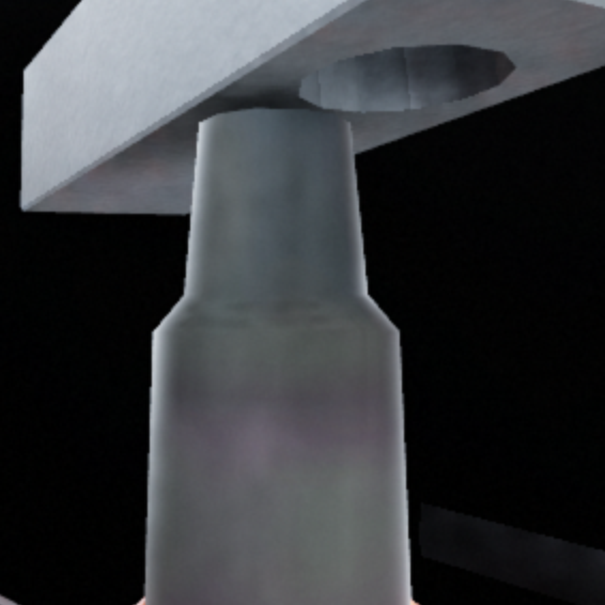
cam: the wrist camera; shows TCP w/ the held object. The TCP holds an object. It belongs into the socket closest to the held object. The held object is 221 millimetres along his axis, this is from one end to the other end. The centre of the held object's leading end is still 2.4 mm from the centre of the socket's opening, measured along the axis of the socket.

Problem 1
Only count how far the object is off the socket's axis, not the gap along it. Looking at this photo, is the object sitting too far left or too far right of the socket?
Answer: It's sitting too far left.
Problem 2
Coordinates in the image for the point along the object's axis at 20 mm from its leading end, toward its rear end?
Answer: (275, 355)
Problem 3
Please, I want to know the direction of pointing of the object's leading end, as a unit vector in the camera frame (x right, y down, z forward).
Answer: [0.00, -0.97, 0.25]
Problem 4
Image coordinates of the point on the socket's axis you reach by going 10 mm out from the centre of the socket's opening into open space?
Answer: (416, 195)
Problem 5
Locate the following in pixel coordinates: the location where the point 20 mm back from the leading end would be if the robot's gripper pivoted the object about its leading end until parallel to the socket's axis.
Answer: (289, 355)
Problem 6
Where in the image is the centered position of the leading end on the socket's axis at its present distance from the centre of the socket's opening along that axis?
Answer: (407, 108)
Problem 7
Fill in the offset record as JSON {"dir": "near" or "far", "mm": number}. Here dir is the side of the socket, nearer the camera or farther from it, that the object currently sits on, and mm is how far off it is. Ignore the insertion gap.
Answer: {"dir": "far", "mm": 2.6}
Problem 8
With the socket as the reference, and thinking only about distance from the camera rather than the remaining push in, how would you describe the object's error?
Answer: Further from the camera than the target
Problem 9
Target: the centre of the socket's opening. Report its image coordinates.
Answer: (404, 82)
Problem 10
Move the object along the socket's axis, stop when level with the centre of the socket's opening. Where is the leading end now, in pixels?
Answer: (272, 102)
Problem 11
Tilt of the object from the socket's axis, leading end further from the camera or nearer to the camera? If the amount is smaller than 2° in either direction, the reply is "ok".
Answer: ok
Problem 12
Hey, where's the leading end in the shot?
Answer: (274, 127)
